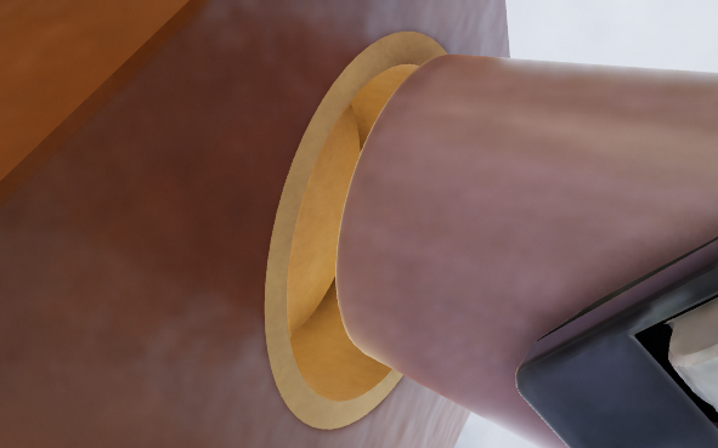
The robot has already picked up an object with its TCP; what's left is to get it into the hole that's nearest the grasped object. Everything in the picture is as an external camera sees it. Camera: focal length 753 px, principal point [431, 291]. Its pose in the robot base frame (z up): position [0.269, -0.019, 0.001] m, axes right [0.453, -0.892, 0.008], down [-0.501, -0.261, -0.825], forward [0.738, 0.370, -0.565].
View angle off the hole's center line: 64°
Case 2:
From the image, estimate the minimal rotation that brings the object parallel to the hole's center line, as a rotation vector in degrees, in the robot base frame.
[-3, 0, 0]
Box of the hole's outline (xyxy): [286, 65, 460, 401]
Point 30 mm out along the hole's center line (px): [539, 280]
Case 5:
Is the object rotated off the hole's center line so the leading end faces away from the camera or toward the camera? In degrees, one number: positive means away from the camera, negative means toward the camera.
-1
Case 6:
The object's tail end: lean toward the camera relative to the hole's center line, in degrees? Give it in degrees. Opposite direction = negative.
-1
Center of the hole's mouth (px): [388, 239]
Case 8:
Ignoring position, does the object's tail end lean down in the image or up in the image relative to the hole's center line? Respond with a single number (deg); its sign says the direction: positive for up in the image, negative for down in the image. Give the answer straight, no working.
-2
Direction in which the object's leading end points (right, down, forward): [-0.89, -0.30, 0.34]
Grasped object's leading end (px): [412, 208]
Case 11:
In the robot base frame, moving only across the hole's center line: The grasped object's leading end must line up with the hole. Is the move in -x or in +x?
-x
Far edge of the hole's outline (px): [448, 251]
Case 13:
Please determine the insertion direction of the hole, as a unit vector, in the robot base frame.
[0.00, 1.00, 0.00]
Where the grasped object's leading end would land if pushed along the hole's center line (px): [399, 205]
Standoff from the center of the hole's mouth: 2.8 mm
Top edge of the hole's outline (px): [431, 71]
